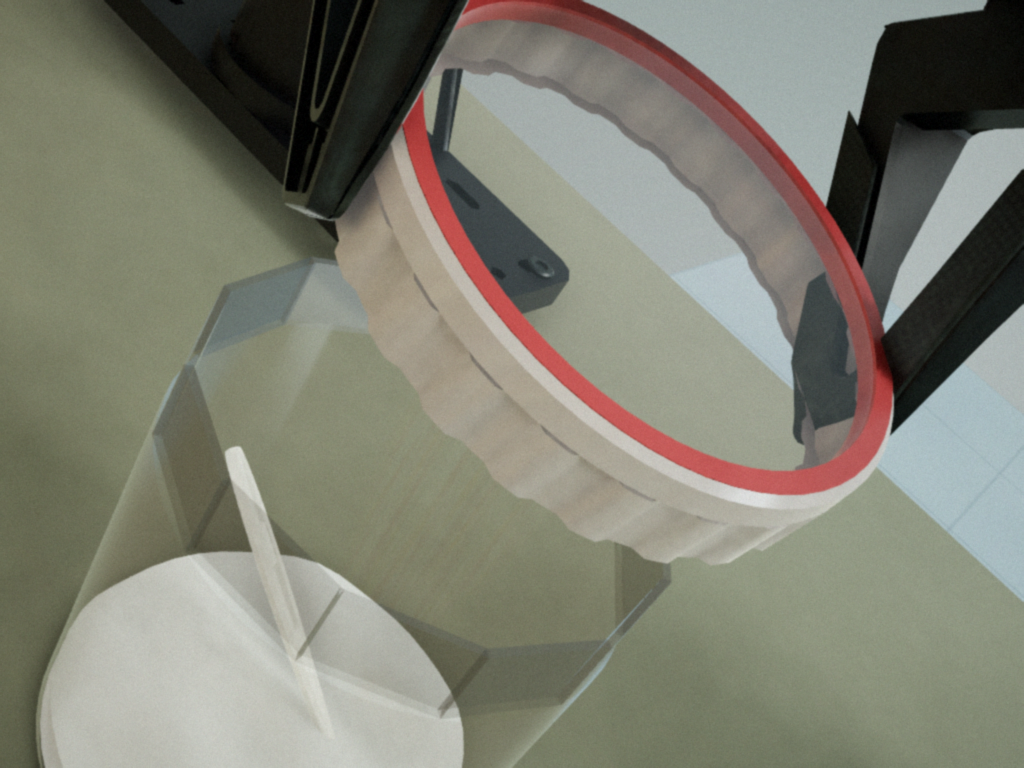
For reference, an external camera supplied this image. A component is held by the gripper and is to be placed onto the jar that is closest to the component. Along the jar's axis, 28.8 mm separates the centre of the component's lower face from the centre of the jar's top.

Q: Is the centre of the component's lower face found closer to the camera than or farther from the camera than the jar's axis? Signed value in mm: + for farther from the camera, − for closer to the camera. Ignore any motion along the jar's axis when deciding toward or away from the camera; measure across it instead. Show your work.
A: Leading end at (597, 286), jar at (448, 434)
Gap along the axis ≈ 28.8 mm
Pushed straight on, it lands at (502, 424)
Its miss has a component of 38.5 px farther from the camera
Scale that way ≈ 3.78 px/mm
Offset = 38.5 / 3.78 = 10.2 mm
=> 10.2

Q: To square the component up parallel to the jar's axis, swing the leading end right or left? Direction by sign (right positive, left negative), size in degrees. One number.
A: 10

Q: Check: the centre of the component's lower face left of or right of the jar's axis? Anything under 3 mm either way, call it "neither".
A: Right

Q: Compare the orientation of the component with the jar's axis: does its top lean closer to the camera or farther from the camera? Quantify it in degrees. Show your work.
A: Leading end at (597, 286)
10 mm back along its center line: (641, 245)
If it were straight, that would be at (634, 232)
The difference has a component of 4.3 px closer to the camera
At about 2.9 px/mm, that's 4.3 / 2.9 = 1.5 mm
Its top leans asin(1.5 / 10) = 9° that way, so its leading end points farther from the camera
=> Closer, 9°
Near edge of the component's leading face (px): (474, 462)
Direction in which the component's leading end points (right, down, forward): [-0.56, 0.52, 0.65]
